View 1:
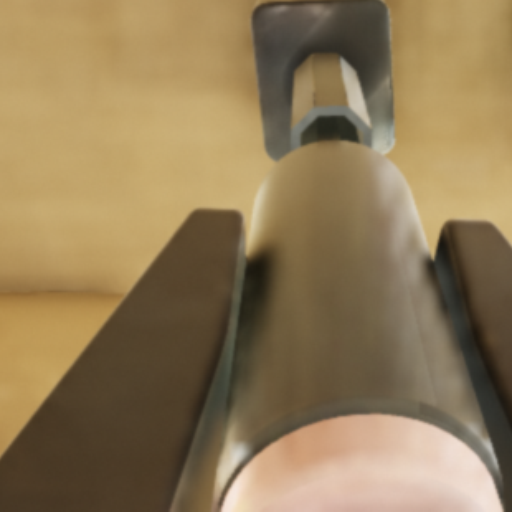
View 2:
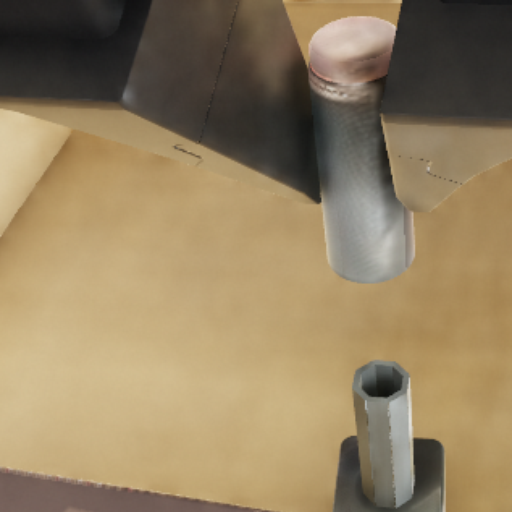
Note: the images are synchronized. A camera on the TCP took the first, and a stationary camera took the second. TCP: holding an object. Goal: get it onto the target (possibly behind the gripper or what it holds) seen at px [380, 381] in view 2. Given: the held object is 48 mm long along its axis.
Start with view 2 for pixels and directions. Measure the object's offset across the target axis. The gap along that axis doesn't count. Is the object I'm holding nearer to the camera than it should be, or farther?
It's farther than it should be.

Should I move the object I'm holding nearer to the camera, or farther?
I should move it nearer.
